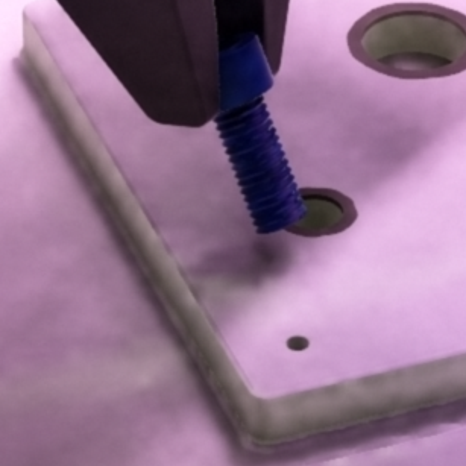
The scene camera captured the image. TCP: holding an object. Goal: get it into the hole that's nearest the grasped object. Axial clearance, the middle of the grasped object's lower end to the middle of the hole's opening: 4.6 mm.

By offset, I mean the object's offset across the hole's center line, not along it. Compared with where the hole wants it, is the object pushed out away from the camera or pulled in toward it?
Pulled in
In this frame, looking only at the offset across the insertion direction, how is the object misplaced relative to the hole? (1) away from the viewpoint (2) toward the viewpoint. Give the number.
2
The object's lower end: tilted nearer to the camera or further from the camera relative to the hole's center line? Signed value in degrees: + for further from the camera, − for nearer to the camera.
-21
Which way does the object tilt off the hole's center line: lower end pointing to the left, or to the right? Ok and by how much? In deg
right, 21°
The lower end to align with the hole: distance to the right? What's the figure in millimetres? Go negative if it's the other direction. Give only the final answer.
4.8
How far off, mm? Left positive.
4.8 mm
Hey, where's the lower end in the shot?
(282,223)
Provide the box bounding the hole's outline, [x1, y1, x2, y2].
[284, 194, 343, 229]
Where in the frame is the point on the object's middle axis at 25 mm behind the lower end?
(222,68)
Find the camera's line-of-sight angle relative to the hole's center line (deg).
54°
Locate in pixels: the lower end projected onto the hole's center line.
(314,187)
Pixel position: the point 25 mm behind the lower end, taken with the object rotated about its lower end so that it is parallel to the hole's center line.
(282,83)
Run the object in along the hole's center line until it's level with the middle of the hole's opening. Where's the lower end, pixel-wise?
(281,247)
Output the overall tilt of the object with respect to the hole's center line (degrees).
29°
